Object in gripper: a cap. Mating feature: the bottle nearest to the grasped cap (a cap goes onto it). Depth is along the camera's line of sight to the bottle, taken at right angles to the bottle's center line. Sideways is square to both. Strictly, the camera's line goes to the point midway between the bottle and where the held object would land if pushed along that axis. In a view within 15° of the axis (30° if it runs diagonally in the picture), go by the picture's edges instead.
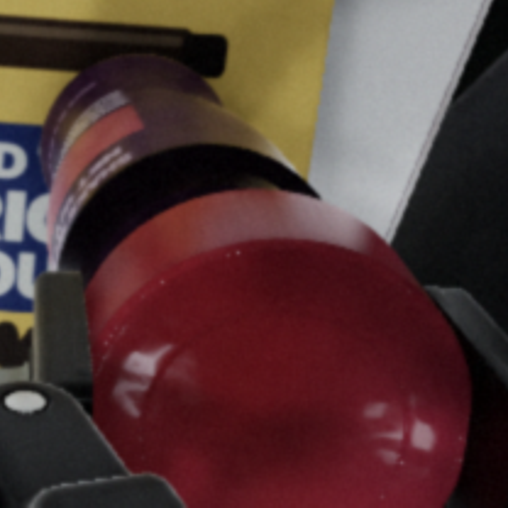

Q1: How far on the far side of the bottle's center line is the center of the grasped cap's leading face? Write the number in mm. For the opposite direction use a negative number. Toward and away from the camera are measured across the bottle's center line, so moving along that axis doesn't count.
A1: -3.1
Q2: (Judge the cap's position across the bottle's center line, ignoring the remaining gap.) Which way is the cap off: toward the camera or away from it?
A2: Toward the camera, 3.1 mm.
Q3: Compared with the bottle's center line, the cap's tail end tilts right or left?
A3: Left
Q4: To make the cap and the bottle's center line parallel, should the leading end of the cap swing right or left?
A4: Left
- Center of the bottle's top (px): (214, 310)
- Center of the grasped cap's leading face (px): (247, 357)
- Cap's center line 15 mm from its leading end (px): (265, 410)
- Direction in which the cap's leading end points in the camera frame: [0.03, -0.27, 0.96]
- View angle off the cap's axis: 27.1°
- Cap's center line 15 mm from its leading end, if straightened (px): (272, 408)
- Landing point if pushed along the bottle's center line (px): (214, 291)
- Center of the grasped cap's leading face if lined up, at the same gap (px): (247, 379)
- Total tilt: 3.5°
